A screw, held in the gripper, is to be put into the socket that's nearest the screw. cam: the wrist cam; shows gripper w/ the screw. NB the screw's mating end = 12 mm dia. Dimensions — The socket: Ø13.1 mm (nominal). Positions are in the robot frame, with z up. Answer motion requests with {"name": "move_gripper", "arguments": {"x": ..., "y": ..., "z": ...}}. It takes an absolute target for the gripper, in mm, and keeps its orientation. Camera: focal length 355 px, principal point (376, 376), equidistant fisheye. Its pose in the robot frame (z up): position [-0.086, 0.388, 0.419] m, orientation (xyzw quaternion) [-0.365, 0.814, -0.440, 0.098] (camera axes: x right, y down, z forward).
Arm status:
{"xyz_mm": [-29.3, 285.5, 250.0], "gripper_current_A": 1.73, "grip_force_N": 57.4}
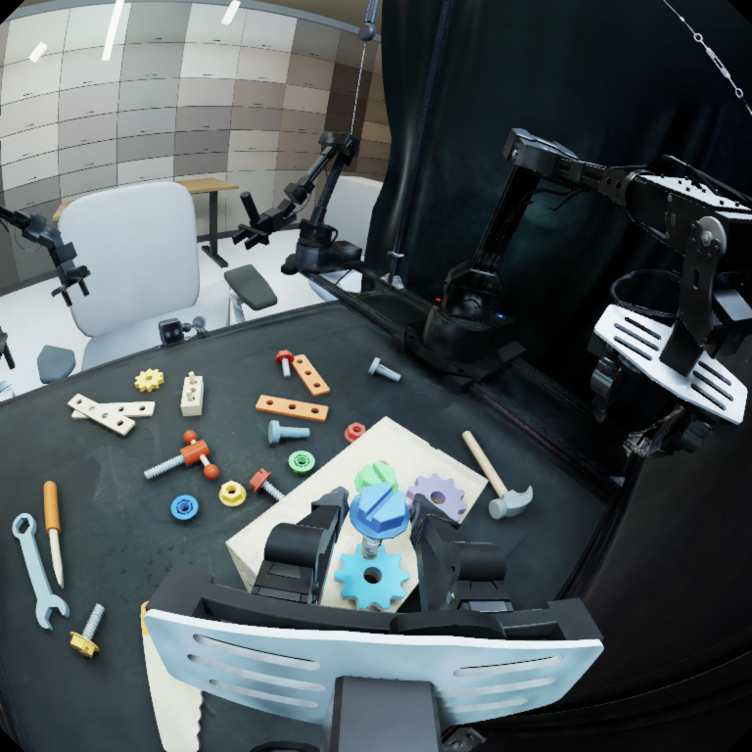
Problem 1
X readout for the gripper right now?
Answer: -29.3 mm
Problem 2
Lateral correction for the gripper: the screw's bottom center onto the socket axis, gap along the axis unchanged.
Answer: {"name": "move_gripper", "arguments": {"x": -37.2, "y": 283.8, "z": 250.0}}
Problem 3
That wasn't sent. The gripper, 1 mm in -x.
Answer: {"name": "move_gripper", "arguments": {"x": -30.3, "y": 285.5, "z": 250.0}}
